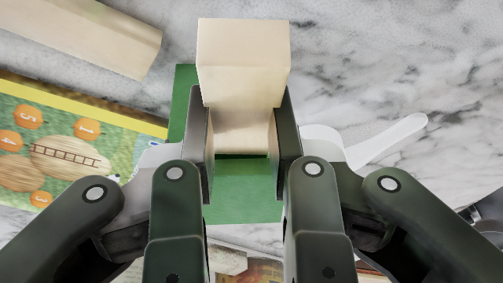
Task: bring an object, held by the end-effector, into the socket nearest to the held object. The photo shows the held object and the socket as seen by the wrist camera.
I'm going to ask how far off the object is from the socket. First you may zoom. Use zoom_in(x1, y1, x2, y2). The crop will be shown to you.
zoom_in(150, 0, 400, 250)
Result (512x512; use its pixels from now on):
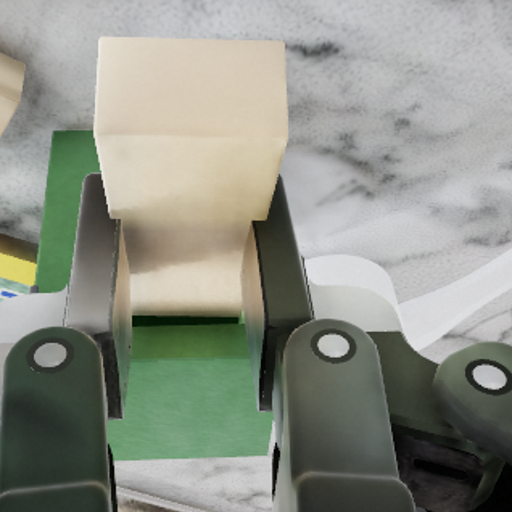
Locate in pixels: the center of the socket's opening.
(183, 291)
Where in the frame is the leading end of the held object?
(185, 284)
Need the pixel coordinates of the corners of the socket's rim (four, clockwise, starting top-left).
(120, 260), (244, 257), (250, 323), (118, 327)
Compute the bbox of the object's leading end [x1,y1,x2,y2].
[128, 252, 241, 317]
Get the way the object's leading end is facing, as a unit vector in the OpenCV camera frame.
[-0.04, 0.33, 0.94]
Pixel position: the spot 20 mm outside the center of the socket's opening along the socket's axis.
(182, 230)
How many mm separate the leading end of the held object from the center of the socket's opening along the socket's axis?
3 mm
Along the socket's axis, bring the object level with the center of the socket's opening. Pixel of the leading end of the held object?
(185, 292)
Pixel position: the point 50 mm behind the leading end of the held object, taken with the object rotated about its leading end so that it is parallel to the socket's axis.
(182, 99)
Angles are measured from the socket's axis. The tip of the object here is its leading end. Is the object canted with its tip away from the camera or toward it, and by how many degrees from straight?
Tip away from the camera, 19°
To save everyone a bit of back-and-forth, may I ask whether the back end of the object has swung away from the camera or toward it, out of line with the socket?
Toward
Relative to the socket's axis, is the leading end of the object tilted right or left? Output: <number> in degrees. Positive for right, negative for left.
-1
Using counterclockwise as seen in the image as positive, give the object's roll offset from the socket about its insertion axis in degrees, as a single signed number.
-2
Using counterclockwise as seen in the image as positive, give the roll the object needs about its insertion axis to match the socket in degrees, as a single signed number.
2
